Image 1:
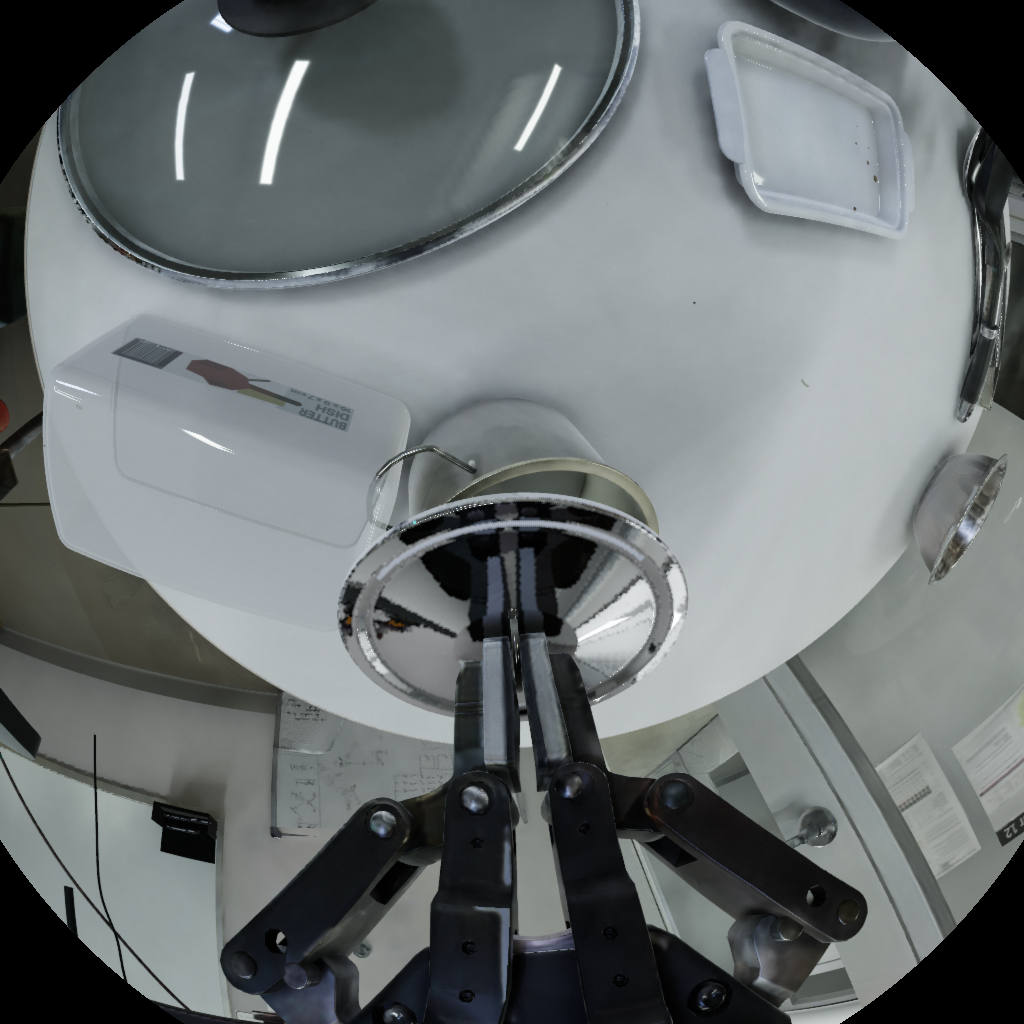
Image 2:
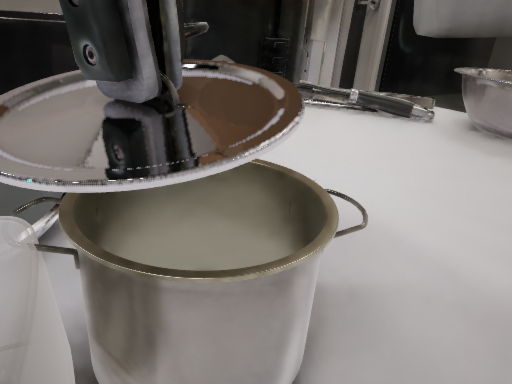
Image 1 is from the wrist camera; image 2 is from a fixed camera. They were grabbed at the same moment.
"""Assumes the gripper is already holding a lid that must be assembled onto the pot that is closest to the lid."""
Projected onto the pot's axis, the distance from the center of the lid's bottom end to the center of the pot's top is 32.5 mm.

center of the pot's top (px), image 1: (538, 579)
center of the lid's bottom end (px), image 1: (515, 638)
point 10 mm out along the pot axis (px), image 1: (546, 599)
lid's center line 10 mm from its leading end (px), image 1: (517, 667)
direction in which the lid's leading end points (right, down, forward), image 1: [-0.06, -0.59, 0.81]
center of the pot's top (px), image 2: (205, 196)
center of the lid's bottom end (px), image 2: (146, 109)
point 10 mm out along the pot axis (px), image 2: (206, 171)
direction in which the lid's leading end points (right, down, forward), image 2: [0.02, 0.84, 0.54]
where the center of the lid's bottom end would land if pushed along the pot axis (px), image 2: (149, 200)
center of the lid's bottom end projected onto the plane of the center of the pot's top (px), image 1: (493, 564)
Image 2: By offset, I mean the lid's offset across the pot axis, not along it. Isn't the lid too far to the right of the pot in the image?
No
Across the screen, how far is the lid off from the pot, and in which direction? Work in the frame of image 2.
19.7 mm to the left
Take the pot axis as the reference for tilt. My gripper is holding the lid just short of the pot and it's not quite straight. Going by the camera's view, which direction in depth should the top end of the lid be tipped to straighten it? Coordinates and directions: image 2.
Away from the camera
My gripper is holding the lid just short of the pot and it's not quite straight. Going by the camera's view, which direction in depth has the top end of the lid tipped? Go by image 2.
Toward the camera
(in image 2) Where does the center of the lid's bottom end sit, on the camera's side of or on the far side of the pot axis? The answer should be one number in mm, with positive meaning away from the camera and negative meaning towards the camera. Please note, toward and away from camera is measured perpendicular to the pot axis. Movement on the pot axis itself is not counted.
-3.2
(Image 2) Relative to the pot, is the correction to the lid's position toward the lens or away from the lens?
Away from the lens
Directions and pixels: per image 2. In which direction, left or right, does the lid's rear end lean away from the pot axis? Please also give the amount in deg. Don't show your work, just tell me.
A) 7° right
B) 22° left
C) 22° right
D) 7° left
D
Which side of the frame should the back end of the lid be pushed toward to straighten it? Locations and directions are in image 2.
Right
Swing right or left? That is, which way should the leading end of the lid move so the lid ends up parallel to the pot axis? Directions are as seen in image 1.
left
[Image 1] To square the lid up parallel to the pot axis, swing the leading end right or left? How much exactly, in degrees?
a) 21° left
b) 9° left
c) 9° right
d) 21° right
b
